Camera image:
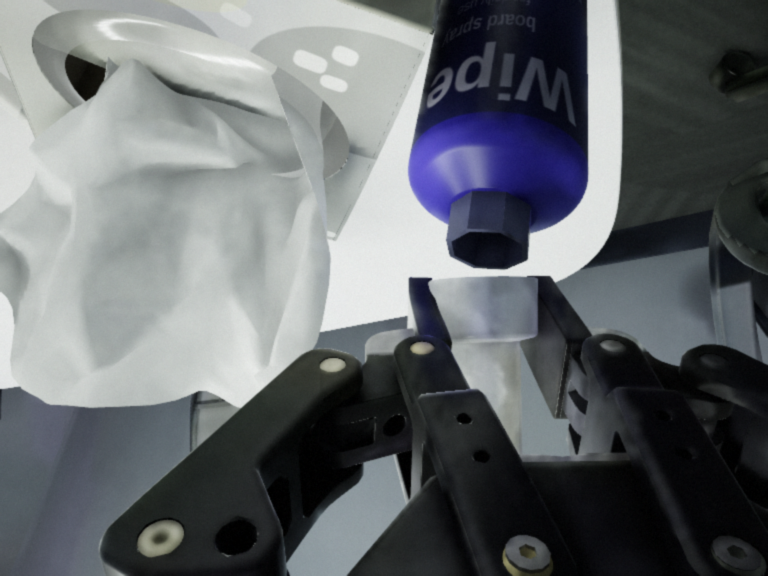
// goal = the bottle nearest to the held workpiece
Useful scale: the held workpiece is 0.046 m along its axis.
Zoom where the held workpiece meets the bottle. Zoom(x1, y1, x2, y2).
zoom(400, 220, 630, 450)
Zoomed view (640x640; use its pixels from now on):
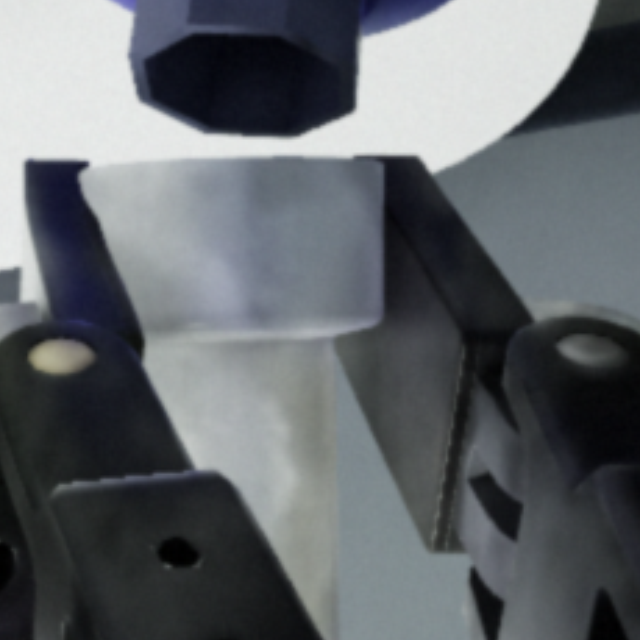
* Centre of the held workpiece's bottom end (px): (229, 167)
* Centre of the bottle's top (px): (242, 84)
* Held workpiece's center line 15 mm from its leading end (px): (233, 325)
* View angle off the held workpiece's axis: 86°
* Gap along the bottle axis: 9 mm
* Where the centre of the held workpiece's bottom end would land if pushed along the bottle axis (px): (239, 81)
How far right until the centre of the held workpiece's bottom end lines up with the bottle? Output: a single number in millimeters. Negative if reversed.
0
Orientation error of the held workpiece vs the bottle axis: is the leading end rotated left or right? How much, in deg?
8° left
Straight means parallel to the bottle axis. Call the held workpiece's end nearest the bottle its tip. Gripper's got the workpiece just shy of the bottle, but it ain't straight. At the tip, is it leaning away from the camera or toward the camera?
Toward
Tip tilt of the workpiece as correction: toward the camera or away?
As correction, the tip should be tilted 23° away from the camera.
